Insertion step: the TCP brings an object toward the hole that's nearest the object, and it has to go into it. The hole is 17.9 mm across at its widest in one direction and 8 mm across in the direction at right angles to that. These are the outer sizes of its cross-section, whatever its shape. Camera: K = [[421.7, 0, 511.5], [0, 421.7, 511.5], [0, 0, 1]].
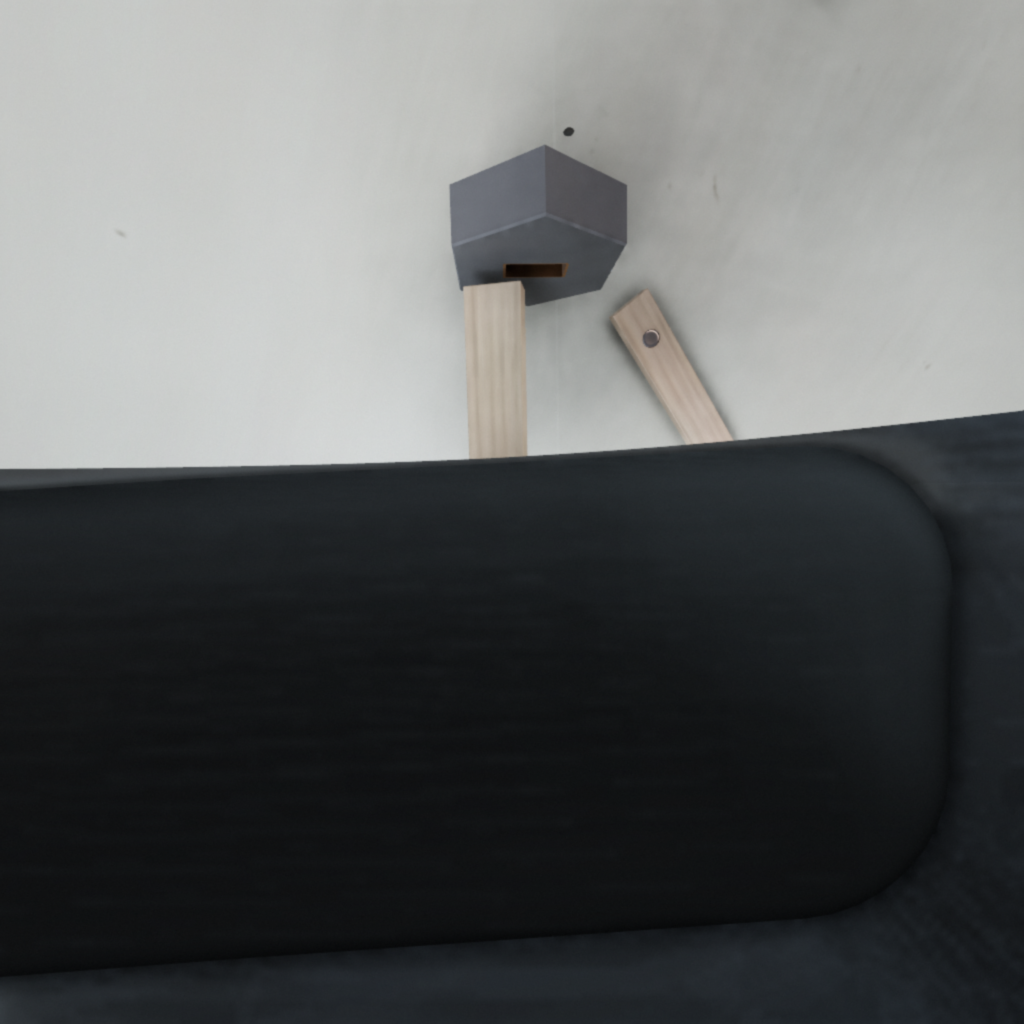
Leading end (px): [494, 287]
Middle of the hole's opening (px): [535, 270]
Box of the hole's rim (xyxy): [505, 264, 566, 277]
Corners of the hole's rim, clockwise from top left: [506, 264], [566, 264], [562, 276], [505, 277]
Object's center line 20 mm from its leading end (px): [496, 357]
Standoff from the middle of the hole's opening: 6 mm
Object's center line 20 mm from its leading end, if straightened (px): [496, 357]
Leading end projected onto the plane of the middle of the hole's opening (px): [493, 265]
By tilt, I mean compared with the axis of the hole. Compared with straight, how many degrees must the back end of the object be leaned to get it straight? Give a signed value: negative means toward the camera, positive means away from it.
-3°
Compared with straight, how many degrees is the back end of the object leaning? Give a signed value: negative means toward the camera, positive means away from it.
+3°
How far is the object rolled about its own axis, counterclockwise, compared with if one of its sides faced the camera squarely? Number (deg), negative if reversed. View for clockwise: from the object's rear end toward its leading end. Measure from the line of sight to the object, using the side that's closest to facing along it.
13
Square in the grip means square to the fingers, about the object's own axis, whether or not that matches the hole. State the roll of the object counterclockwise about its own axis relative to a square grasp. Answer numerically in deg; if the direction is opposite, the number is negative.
13
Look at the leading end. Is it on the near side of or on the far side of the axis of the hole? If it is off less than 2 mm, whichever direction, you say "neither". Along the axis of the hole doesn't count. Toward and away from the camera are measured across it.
Near side
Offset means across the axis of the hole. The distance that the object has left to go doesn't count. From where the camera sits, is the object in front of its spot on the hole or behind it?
in front
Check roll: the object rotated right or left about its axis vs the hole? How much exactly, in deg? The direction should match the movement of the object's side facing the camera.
14° left
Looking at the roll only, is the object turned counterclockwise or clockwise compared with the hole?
Counterclockwise
